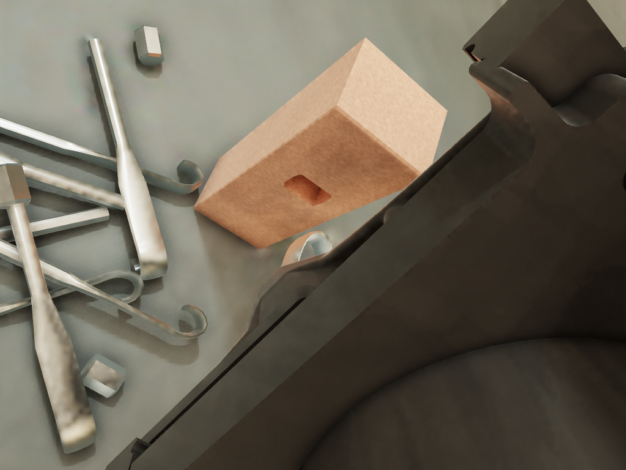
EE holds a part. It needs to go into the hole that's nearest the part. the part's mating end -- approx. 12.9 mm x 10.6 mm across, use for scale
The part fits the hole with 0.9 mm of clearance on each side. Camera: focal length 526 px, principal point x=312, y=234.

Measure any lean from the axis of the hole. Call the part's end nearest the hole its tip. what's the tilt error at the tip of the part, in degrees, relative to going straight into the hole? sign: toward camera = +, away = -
-3°
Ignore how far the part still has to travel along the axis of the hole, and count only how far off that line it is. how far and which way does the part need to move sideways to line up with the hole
9.4 mm left
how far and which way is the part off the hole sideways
9.4 mm right
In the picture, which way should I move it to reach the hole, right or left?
left
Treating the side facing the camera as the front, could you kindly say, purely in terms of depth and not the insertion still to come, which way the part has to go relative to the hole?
Toward the front
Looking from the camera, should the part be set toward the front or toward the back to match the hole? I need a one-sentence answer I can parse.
It should be set toward the front.
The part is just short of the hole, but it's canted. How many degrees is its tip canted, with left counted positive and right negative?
-3°
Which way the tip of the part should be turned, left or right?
It should be turned to the left.
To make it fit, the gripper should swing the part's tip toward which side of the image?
Left
